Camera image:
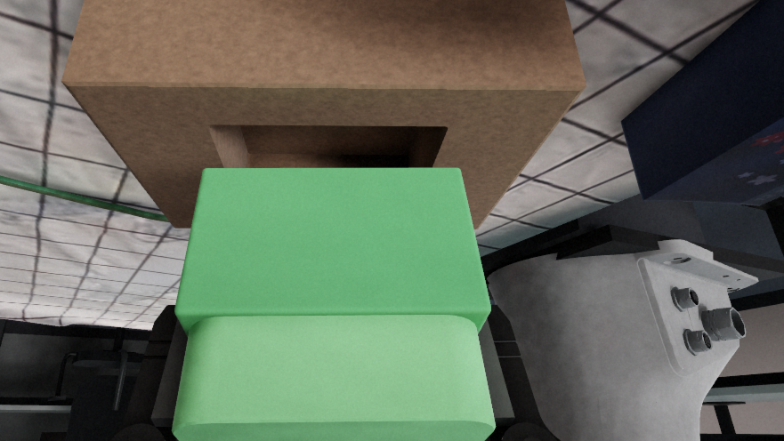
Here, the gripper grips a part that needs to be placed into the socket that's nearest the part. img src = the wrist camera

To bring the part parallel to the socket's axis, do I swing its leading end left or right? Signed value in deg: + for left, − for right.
-1
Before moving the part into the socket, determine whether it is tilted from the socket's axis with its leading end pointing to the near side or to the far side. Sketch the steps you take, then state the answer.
If it were straight, the part would be seen about 71° from end-on
It's seen about 57° from end-on
Its back end leans 71 - 57 = 14° to the near side, so its leading end points to the far side
So: far side
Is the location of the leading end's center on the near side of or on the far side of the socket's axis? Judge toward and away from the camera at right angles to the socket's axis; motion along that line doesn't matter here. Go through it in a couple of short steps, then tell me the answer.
Leading end at (331, 238), socket at (328, 178)
Gap along the axis ≈ 26.3 mm
Pushed straight in, it lands at (331, 157)
Its miss has a component of 20.9 px to the near side
Scale that way ≈ 1.42 px/mm
Offset = 20.9 / 1.42 = 14.7 mm
So: near side
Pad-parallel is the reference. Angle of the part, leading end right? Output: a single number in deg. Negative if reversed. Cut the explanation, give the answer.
0
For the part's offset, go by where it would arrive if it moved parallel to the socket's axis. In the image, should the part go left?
Yes
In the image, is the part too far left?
No
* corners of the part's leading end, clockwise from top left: (202, 166), (461, 166), (423, 289), (237, 290)
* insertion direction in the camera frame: [0.00, -0.90, 0.43]
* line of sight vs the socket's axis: 64 degrees
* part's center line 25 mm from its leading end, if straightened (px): (331, 327)
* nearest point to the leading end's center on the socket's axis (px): (327, 254)
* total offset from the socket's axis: 14.8 mm
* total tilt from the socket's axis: 14 degrees
